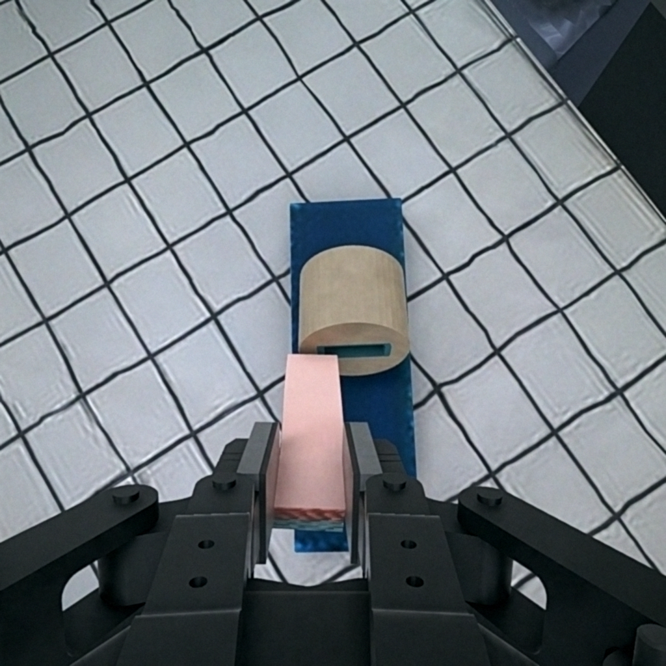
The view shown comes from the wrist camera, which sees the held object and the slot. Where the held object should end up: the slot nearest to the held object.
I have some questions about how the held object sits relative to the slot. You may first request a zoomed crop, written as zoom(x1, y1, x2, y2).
zoom(160, 320, 430, 590)
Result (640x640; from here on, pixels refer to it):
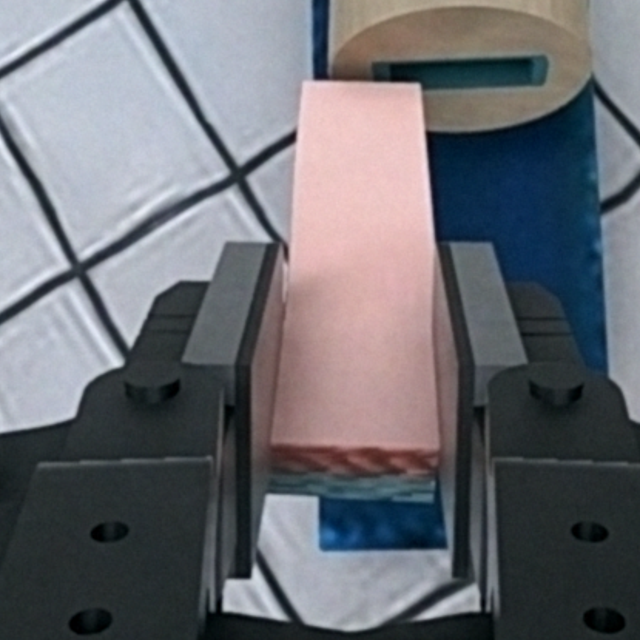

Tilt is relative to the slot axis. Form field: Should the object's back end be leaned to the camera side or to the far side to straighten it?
The back end should be leaned 27° to the far side.

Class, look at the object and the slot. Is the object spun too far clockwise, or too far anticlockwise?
clockwise

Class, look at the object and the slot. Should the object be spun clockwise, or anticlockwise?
anticlockwise

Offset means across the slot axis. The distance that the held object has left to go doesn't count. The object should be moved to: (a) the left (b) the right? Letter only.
b

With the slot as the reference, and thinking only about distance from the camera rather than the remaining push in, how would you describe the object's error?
Closer to the camera than the target

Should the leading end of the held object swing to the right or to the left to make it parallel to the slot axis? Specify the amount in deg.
Right, 1 degree

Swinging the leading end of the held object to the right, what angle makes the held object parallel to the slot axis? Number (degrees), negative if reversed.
1
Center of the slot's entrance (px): (460, 74)
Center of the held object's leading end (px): (361, 90)
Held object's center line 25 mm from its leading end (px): (360, 189)
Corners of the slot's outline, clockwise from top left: (385, 63), (534, 57), (533, 84), (389, 89)
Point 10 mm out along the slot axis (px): (462, 129)
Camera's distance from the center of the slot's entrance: 21.0 cm
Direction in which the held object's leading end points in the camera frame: [-0.02, -0.53, 0.85]
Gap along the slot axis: 3 mm
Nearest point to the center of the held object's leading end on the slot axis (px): (461, 92)
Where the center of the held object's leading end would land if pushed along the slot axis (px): (362, 72)
